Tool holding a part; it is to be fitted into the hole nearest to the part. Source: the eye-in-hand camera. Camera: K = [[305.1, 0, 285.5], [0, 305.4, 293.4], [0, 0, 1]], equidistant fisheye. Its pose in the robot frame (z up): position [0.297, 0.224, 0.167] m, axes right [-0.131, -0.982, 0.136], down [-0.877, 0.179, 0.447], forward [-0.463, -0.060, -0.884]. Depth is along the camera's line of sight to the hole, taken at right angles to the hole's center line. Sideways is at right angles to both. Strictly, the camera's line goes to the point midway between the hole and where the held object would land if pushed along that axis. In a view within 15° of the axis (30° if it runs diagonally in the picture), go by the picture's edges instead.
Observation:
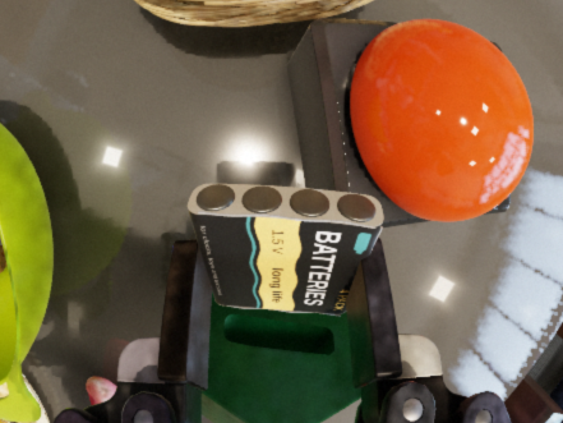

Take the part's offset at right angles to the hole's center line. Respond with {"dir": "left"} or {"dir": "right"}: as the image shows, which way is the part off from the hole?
{"dir": "left"}
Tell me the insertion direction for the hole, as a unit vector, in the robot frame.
[-0.82, 0.33, -0.47]
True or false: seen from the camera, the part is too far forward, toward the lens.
True
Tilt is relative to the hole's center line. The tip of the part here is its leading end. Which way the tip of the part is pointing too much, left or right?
It points too much to the right.
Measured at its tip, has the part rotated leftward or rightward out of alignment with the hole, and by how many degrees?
Rightward, 11°
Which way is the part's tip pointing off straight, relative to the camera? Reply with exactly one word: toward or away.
away
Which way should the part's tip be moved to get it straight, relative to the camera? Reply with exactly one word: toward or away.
toward
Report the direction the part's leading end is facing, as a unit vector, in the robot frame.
[-0.85, 0.08, -0.53]
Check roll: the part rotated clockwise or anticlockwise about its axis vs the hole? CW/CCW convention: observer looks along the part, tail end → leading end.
Clockwise
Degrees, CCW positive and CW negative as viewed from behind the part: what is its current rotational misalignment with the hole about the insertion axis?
-4°
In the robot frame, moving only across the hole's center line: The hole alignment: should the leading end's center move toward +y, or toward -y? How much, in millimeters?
-y, 6.6 mm
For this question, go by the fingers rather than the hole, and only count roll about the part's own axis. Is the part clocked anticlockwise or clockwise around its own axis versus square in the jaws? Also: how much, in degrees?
Clockwise, 5°
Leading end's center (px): (281, 297)
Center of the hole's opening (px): (281, 335)
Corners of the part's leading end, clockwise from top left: (218, 279), (346, 289), (347, 317), (212, 307)
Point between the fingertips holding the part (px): (281, 247)
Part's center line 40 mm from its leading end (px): (285, 209)
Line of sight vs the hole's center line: 32°
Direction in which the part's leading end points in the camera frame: [-0.04, 0.52, 0.85]
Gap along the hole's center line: 25.5 mm
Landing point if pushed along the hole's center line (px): (264, 332)
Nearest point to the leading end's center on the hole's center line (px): (301, 300)
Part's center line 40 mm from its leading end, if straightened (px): (325, 206)
